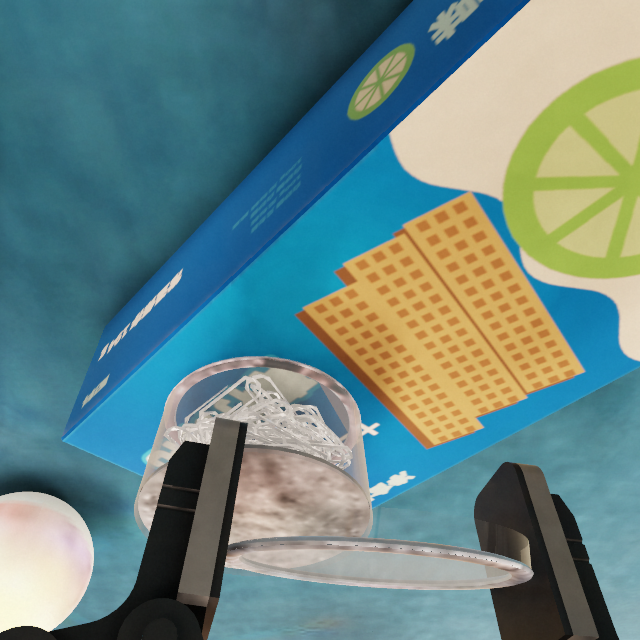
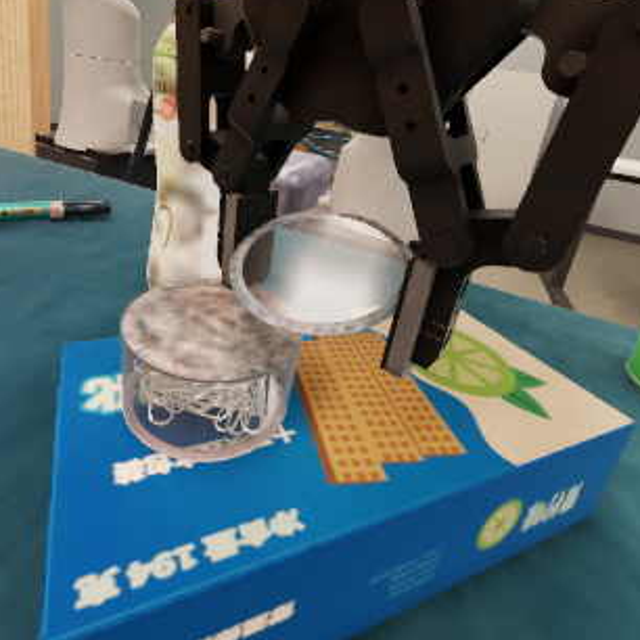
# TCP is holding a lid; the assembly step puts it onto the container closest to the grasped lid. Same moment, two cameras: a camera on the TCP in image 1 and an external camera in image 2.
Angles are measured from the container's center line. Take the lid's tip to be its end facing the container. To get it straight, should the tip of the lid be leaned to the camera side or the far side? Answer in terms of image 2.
Lean it 16.6° to the camera side.

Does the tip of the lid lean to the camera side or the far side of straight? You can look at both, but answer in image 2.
It leans to the far side, by 16.6°.

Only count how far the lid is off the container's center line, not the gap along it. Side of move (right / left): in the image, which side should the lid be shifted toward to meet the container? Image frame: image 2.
Left

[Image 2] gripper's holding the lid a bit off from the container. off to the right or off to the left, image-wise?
to the right

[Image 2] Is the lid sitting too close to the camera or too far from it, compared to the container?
Too far

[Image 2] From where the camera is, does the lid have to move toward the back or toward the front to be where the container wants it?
front

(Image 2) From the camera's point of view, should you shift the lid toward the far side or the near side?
The near side

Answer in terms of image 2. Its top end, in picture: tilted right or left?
left

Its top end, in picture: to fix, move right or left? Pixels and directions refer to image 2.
right
